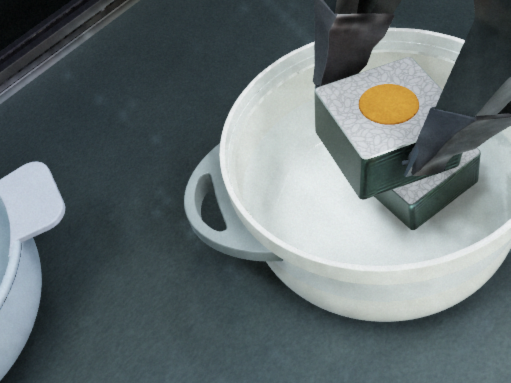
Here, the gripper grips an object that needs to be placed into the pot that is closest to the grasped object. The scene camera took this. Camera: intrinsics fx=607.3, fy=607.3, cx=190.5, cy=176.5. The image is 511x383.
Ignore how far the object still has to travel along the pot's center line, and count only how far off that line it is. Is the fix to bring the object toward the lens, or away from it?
Away from the lens, 11.2 mm.
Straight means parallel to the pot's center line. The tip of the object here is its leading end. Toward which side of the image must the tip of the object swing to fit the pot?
Right
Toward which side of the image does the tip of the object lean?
Left
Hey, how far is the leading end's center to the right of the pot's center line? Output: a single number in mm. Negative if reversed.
3.6
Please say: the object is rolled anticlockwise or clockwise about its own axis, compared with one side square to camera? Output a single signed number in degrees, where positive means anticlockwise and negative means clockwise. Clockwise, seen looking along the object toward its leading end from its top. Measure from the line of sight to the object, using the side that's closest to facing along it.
33
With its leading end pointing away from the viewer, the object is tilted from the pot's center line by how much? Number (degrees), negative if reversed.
-3
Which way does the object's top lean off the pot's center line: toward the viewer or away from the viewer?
Away
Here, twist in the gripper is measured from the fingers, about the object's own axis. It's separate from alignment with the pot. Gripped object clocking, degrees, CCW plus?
-8°
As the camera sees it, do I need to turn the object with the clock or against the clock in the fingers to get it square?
against
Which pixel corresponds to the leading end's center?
x=384, y=148
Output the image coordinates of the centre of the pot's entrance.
x=373, y=131
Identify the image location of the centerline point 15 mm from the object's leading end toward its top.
x=387, y=118
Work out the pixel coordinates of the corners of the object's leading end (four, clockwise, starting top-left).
x=313, y=131, x=404, y=100, x=461, y=167, x=360, y=203
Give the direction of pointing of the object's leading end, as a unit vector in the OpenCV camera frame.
[0.16, 0.65, 0.75]
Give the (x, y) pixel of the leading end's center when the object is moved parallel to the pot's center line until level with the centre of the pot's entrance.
x=384, y=154
